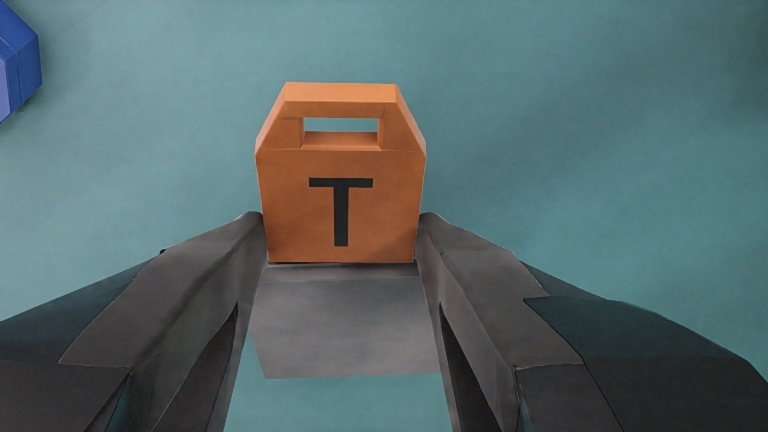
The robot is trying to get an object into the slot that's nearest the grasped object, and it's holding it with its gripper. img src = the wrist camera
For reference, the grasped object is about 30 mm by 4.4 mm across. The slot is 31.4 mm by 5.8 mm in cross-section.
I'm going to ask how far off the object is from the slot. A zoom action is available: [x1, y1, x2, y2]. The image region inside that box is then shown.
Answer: [170, 20, 510, 360]
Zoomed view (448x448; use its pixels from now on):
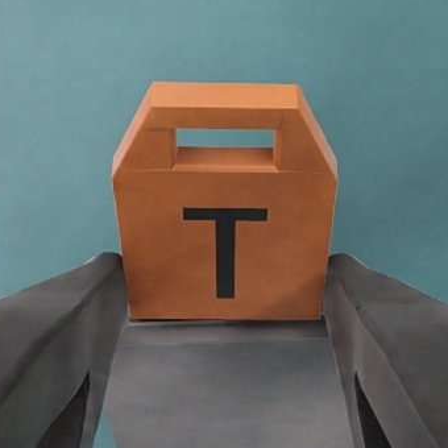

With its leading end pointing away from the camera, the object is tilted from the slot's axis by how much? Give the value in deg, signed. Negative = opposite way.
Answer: 1

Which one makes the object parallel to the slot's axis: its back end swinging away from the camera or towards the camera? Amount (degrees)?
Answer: Away, 1 deg

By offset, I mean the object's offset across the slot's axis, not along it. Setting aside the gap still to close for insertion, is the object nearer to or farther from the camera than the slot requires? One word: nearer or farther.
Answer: nearer

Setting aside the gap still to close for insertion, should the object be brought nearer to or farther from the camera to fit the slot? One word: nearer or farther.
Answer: farther

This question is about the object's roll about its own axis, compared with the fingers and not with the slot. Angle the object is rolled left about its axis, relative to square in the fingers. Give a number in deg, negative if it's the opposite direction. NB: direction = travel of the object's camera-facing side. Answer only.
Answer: 0

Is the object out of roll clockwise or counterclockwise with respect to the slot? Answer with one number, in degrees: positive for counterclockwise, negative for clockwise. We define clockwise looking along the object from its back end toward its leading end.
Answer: 0

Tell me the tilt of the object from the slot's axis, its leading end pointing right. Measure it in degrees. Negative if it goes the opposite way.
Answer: -4

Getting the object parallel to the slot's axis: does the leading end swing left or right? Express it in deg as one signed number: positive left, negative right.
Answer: -4

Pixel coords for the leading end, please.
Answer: (225, 308)

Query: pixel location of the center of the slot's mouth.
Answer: (226, 304)

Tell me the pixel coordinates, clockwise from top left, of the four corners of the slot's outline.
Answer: (131, 293), (322, 286), (324, 316), (129, 322)

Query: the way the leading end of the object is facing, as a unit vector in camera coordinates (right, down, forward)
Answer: [-0.04, 0.59, 0.81]

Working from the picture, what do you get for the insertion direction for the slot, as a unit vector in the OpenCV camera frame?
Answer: [0.03, 0.60, 0.80]

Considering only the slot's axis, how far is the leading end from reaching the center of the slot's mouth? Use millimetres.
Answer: 2 mm

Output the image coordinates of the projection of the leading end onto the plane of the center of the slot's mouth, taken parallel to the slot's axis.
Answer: (226, 316)
